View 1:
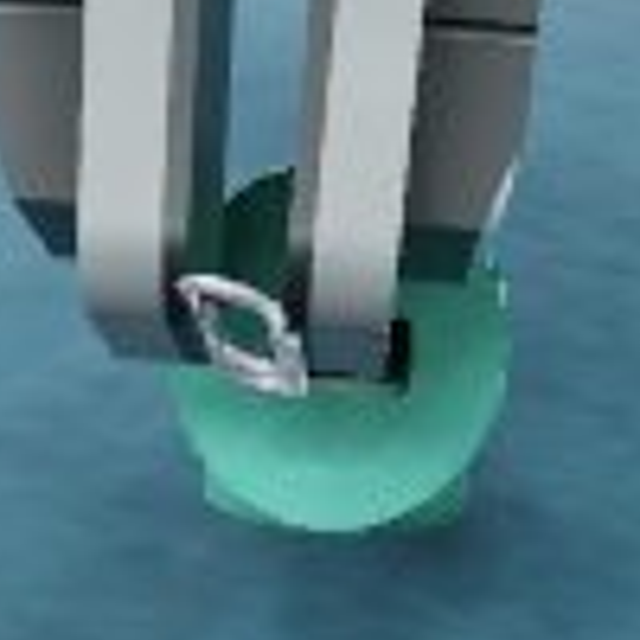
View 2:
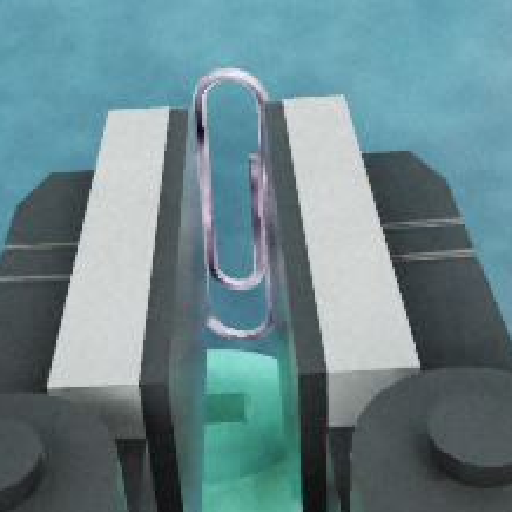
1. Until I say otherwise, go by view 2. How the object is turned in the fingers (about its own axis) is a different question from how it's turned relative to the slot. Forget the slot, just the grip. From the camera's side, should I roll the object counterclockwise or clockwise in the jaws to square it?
counterclockwise
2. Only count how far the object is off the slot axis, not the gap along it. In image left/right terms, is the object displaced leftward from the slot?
No
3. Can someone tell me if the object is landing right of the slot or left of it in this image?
It's landing right of it.
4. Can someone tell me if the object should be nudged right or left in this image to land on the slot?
It should be nudged left.
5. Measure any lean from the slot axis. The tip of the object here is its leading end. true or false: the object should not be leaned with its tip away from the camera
true
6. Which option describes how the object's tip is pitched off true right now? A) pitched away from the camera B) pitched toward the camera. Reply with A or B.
A
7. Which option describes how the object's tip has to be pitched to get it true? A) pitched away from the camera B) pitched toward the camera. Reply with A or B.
B
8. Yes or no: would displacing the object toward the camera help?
Yes
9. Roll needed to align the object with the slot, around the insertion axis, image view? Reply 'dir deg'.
ccw 13
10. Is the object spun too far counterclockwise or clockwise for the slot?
Clockwise
